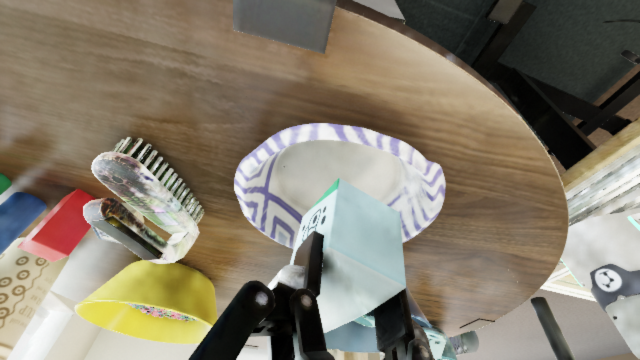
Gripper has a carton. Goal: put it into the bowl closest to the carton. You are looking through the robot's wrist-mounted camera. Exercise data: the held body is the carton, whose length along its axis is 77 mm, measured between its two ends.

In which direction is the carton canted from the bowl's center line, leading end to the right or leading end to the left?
right
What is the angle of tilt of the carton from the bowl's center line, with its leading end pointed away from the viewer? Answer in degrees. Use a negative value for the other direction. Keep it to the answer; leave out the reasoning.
+3
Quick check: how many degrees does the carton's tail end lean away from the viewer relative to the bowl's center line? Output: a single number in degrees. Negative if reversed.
-3
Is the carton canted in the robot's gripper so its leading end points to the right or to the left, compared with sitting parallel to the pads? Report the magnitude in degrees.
1 deg left
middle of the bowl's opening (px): [336, 209]
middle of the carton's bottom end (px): [348, 213]
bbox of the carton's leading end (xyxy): [302, 176, 400, 243]
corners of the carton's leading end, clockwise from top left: [338, 176], [400, 211], [356, 243], [302, 216]
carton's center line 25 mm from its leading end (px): [345, 243]
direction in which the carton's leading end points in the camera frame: [0.16, -0.67, 0.73]
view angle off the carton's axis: 49 deg
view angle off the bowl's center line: 52 deg
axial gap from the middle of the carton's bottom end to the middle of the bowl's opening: 5.1 mm
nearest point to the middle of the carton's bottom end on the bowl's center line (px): [336, 214]
